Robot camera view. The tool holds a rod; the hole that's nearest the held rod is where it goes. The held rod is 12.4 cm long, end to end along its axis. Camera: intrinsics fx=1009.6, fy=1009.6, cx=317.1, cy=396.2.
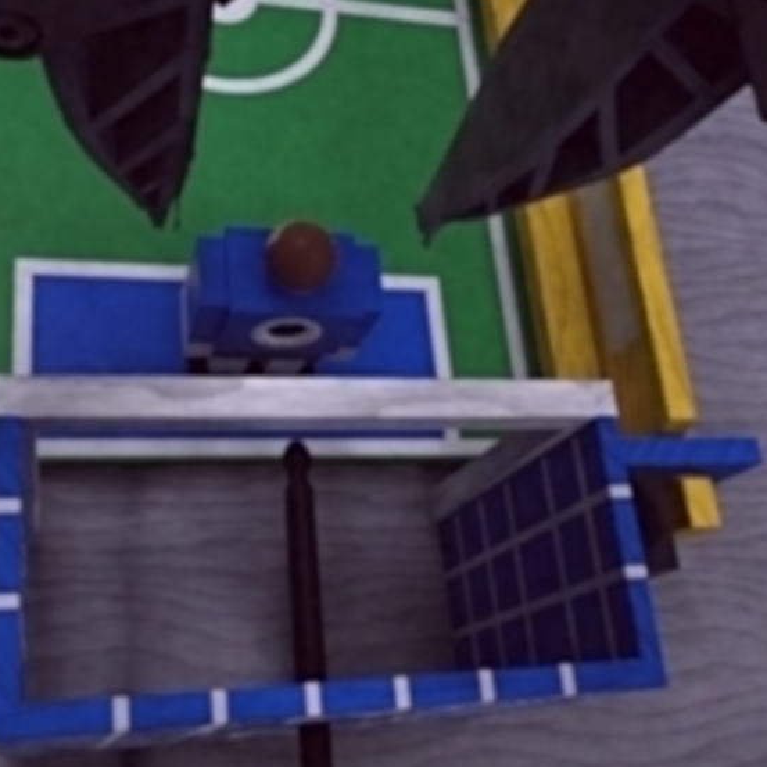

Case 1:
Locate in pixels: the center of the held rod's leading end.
[295, 441]
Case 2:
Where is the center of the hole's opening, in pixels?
[286, 333]
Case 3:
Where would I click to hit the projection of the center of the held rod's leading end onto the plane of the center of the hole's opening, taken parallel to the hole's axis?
[287, 336]
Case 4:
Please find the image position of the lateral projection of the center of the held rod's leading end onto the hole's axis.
[295, 439]
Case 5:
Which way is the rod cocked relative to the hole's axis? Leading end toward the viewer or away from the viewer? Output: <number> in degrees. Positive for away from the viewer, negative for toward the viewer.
+1
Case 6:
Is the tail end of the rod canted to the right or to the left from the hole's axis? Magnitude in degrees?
Left, 1 degree
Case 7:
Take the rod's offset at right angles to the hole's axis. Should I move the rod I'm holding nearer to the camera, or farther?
I should move it nearer.
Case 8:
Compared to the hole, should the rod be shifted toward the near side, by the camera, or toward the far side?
Toward the near side, 1.5 mm.
